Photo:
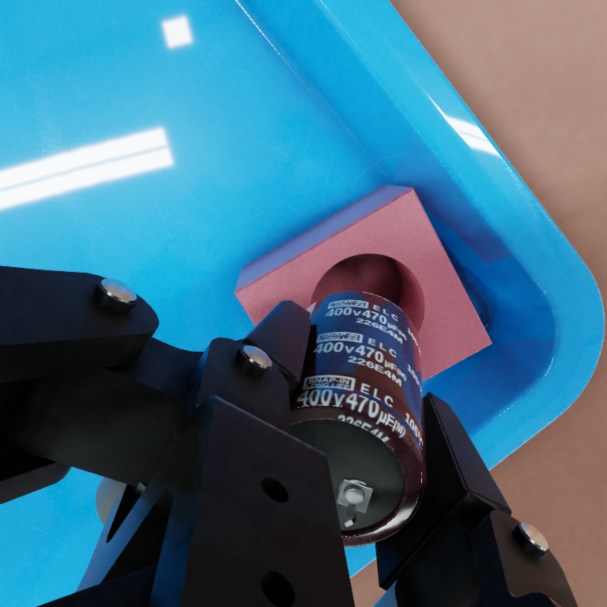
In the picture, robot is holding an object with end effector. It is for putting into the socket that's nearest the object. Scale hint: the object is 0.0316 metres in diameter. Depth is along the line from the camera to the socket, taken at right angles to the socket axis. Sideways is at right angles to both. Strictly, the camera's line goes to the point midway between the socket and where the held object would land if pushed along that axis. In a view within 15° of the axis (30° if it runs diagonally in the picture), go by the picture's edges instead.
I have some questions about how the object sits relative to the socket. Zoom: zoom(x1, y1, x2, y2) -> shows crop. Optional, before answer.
zoom(190, 170, 520, 500)
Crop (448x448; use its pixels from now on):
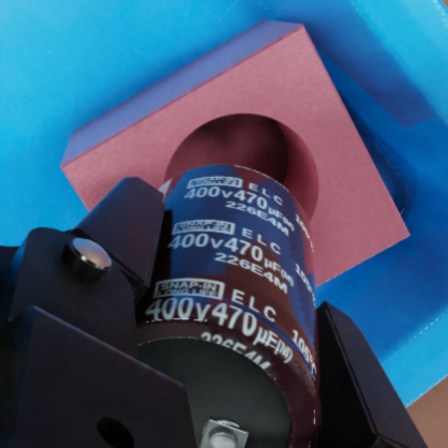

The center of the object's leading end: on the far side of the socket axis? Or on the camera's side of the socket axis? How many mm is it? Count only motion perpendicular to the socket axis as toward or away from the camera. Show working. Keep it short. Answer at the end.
Leading end at (224, 242), socket at (241, 191)
Gap along the axis ≈ 19.5 mm
Pushed straight in, it lands at (210, 211)
Its miss has a component of 3.7 px away from the camera
Scale that way ≈ 4.6 px/mm
Offset = 3.7 / 4.6 = 0.8 mm
Final answer: 0.8 mm to the far side

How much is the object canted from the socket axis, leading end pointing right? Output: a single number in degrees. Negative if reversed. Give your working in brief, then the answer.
Leading end at (224, 242)
30 mm back along its center line: (205, 341)
If it were straight, that would be at (255, 311)
The difference has a component of 58.7 px left
At about 6.99 px/mm, that's 58.7 / 6.99 = 8.4 mm
Its rear end leans asin(8.4 / 30) = 16° that way, so its leading end points right
Final answer: 16

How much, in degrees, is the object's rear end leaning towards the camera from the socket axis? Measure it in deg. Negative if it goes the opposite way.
-2
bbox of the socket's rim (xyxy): [162, 113, 318, 265]
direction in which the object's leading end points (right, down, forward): [0.18, -0.40, 0.90]
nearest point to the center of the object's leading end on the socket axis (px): (259, 219)
